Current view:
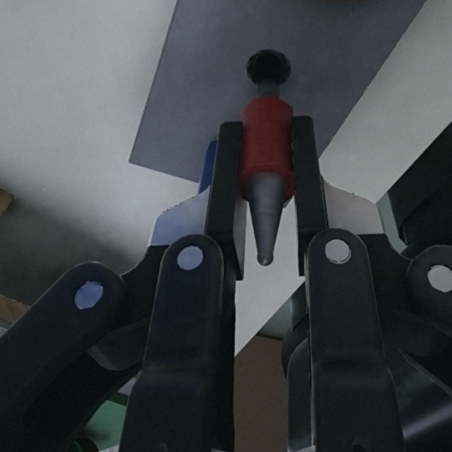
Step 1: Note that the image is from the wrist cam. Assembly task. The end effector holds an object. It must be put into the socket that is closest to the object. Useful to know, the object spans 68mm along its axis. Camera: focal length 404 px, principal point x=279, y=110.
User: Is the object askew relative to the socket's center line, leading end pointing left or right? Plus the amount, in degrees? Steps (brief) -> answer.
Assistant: Leading end at x=268, y=84
50 mm back along its center line: x=266, y=198
If it were straight, that would be at x=264, y=196
The difference has a component of 2.5 px right
At about 4.07 px/mm, that's 2.5 / 4.07 = 0.6 mm
Its tail end leans asin(0.6 / 50) = 1° that way, so its leading end points left
=> left, 1 degree
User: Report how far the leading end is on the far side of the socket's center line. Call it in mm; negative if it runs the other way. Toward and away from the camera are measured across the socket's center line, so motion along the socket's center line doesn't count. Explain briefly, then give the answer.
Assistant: Leading end at x=268, y=84, socket at x=268, y=69
Gap along the axis ≈ 1.2 mm
Pushed straight in, it lands at x=268, y=82
Its miss has a component of 13.5 px to the far side
Scale that way ≈ 2.49 px/mm
Offset = 13.5 / 2.49 = 5.4 mm
=> 5.4
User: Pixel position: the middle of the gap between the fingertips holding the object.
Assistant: x=268, y=140
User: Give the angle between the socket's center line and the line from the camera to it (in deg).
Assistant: 31 degrees
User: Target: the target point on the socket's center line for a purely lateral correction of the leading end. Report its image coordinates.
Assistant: x=268, y=71
